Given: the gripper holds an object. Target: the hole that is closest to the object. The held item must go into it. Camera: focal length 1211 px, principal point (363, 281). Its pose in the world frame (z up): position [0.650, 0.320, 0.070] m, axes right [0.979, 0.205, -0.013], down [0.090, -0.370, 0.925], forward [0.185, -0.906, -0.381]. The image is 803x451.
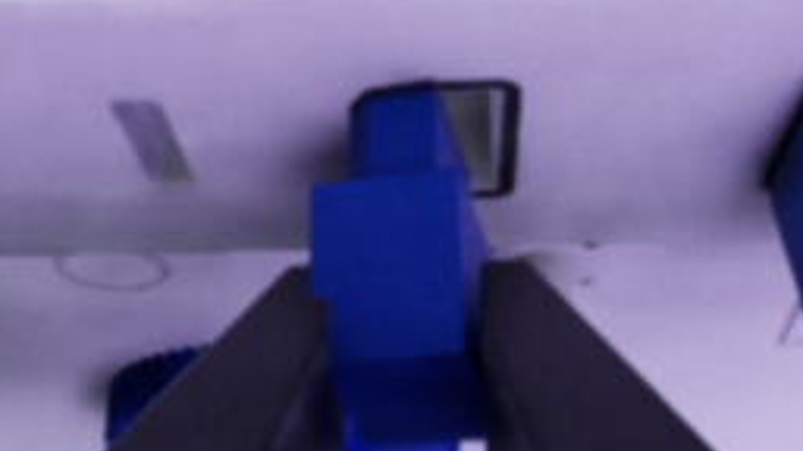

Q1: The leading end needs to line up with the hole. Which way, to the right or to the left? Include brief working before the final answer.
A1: Leading end at (410, 135), hole at (441, 145)
Gap along the axis ≈ 0.7 mm
Pushed straight in, it lands at (410, 129)
Its miss has a component of 31.3 px to the left
Scale that way ≈ 10.78 px/mm
Offset = 31.3 / 10.78 = 2.9 mm
Final answer: Right
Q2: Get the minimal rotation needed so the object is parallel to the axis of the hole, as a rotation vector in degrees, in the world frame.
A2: [3, 0, 0]
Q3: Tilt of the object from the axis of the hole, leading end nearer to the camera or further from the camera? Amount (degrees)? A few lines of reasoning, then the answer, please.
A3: If it were straight, the object would be seen about 61° from end-on
It's seen about 58° from end-on
Its rear end leans 61 - 58 = 3° nearer to the camera, so its leading end points further from the camera
Final answer: Further, 3°
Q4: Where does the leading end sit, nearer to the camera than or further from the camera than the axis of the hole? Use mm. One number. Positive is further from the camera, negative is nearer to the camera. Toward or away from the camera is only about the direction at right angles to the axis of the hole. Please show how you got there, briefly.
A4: Leading end at (410, 135), hole at (441, 145)
Gap along the axis ≈ 0.7 mm
Pushed straight in, it lands at (410, 129)
Its miss has a component of 16.5 px nearer to the camera
Scale that way ≈ 5.28 px/mm
Offset = 16.5 / 5.28 = 3.1 mm
Final answer: -3.1
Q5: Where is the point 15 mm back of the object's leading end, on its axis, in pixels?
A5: (413, 284)
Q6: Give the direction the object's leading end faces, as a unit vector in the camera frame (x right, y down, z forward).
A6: [0.00, -0.90, 0.43]
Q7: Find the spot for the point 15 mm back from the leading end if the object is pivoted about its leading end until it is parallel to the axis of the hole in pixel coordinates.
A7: (410, 287)
